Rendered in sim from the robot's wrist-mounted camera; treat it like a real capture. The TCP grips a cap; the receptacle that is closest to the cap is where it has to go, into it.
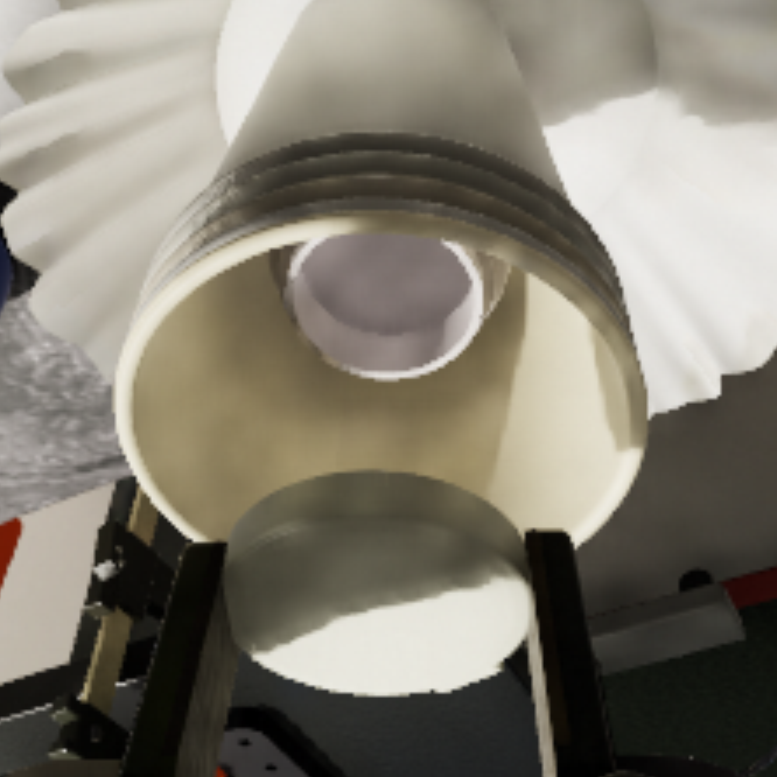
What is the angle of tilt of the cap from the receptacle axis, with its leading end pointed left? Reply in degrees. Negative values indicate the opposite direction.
1
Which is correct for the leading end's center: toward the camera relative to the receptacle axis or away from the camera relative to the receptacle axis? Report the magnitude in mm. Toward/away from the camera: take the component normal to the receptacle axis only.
0 mm
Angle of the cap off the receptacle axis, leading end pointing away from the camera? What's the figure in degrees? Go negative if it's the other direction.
-3
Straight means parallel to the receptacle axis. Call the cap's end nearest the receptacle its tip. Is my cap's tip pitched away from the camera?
No.
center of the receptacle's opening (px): [376, 438]
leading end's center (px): [375, 568]
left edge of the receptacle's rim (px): [131, 429]
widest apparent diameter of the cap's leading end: 305 px
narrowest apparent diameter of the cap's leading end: 182 px
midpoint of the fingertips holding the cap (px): [376, 573]
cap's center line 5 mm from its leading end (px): [375, 598]
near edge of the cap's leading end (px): [379, 468]
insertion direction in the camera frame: [0.05, -0.61, 0.79]
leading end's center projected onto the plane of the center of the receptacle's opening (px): [379, 437]
